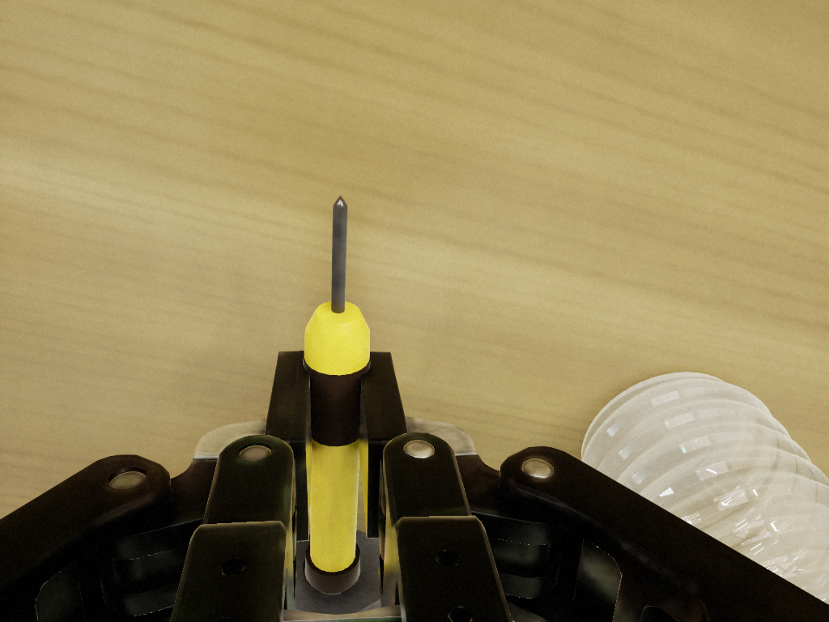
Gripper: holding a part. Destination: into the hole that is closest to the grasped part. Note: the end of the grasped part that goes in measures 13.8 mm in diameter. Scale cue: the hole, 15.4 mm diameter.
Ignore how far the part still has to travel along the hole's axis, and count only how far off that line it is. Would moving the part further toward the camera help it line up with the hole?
No
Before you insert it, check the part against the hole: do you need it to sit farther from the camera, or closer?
Farther
